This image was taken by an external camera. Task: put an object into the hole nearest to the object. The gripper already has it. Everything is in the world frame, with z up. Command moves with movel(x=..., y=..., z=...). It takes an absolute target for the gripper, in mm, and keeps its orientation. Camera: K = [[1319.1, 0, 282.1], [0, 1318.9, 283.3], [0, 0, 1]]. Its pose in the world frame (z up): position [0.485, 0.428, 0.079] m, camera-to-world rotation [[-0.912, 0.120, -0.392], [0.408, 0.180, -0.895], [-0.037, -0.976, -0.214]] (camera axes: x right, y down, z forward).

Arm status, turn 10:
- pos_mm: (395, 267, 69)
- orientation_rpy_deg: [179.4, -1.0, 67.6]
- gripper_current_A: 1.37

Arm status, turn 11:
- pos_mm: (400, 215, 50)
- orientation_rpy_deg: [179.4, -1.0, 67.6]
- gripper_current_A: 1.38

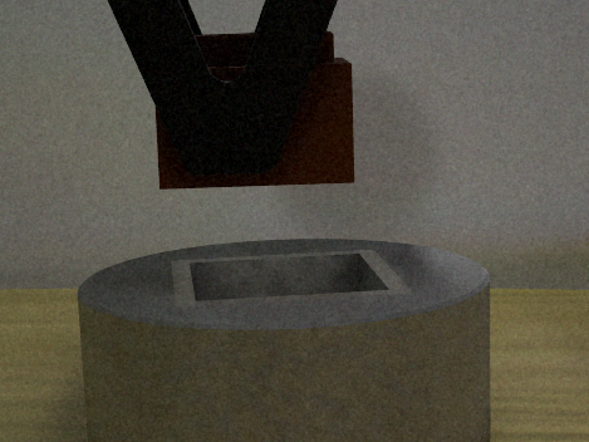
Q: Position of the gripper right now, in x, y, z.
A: (400, 215, 50)

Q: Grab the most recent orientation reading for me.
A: [179.4, -1.0, 67.6]

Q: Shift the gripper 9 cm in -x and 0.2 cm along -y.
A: movel(x=310, y=213, z=50)

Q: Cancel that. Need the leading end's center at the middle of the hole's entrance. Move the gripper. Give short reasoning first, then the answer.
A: Now at (400, 215, 50)
Move by (-4, -1, -19)
x: 400 - 4 = 396
y: 215 - 1 = 214
z: 50 - 19 = 31
Answer: movel(x=396, y=214, z=31)

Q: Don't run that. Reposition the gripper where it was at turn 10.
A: movel(x=395, y=267, z=69)
